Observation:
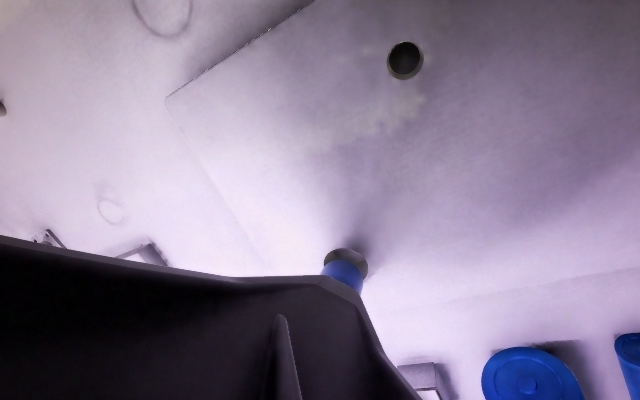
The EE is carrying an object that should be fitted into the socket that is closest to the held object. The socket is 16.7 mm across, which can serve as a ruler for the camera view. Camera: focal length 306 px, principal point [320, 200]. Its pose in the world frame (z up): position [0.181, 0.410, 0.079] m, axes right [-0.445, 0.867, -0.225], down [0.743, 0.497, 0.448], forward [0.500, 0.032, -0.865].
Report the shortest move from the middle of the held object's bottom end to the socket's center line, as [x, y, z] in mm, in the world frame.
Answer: [-1.9, -0.3, 0.0]
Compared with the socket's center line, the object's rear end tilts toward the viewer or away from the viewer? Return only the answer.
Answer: Toward
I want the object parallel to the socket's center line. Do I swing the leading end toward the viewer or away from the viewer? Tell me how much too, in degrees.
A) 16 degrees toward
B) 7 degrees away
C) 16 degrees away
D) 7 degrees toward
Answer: A
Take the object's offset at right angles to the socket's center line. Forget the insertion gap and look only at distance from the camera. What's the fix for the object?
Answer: Move it toward the camera.
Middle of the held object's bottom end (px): [341, 280]
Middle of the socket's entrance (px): [345, 267]
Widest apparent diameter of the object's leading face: 44 px
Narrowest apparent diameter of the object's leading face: 39 px
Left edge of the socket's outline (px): [323, 261]
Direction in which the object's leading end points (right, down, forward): [0.24, -0.18, 0.95]
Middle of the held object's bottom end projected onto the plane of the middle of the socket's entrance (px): [343, 270]
